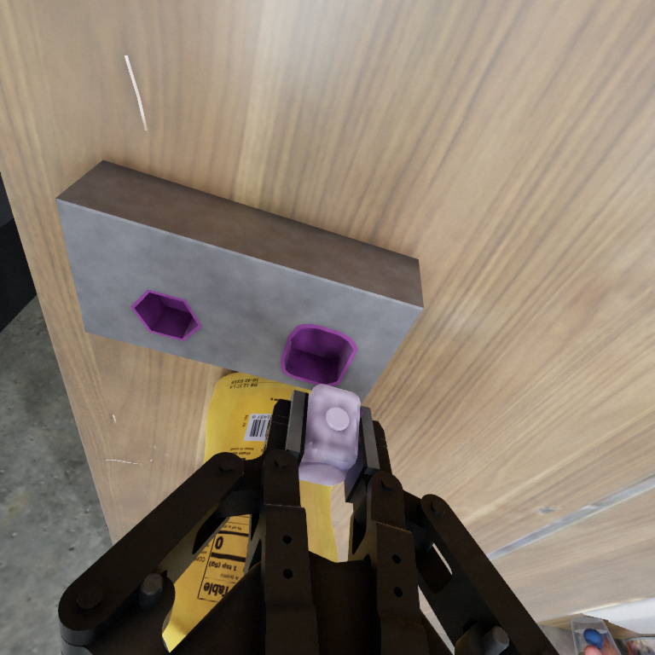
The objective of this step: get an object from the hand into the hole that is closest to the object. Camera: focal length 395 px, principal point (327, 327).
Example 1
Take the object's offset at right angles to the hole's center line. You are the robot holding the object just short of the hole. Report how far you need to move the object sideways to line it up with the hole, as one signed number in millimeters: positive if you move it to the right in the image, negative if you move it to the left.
-8.7 mm
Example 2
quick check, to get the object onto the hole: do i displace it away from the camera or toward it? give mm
toward the camera, 1.9 mm
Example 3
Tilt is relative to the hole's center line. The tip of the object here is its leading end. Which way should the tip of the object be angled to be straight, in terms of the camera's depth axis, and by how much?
Away from the camera, 4°
